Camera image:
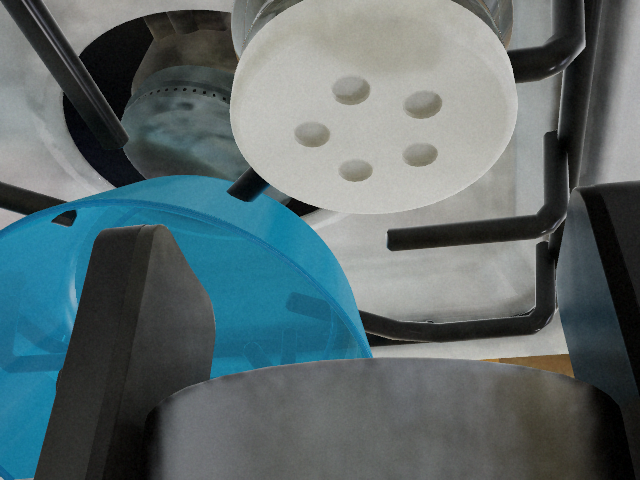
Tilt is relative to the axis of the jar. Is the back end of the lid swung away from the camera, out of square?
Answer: Yes
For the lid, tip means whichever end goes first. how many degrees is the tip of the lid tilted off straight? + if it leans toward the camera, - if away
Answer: +7°
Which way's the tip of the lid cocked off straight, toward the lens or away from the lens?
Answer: Toward
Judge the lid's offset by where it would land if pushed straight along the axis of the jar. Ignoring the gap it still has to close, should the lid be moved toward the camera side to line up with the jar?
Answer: No
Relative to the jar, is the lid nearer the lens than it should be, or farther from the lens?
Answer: Nearer
